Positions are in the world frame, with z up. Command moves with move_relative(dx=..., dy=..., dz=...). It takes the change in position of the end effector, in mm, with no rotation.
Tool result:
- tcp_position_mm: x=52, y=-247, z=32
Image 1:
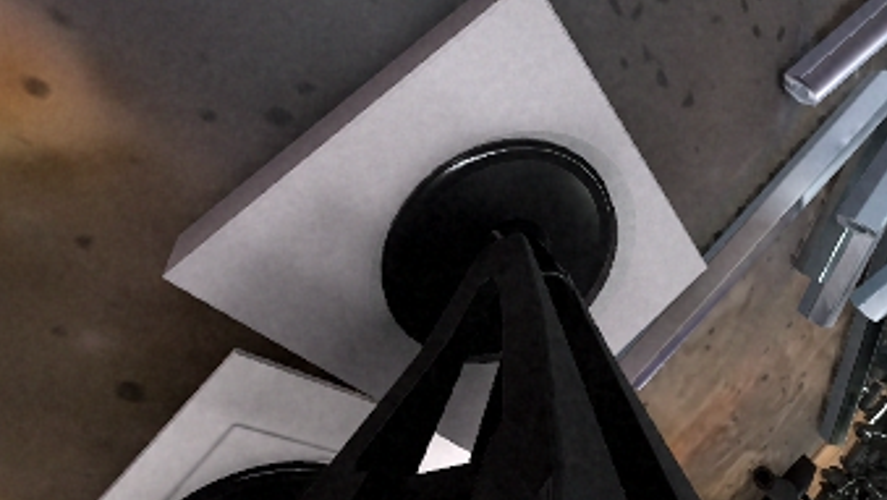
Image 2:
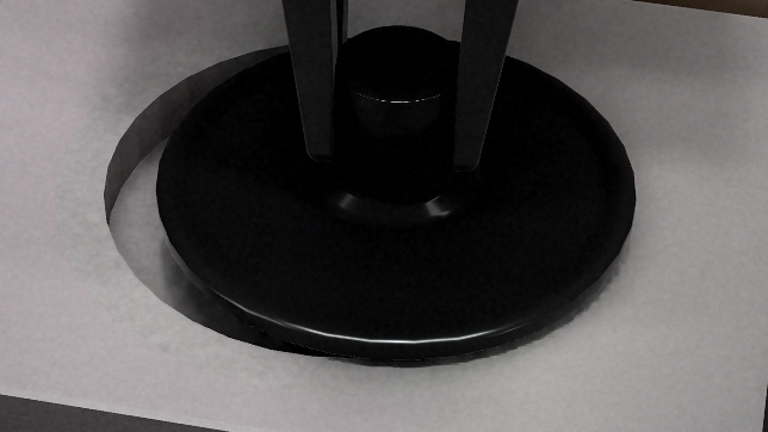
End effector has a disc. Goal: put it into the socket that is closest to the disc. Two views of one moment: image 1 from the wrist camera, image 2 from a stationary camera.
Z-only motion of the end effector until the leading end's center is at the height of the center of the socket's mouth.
move_relative(dx=0, dy=0, dz=-1)
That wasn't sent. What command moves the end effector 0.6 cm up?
move_relative(dx=0, dy=0, dz=6)
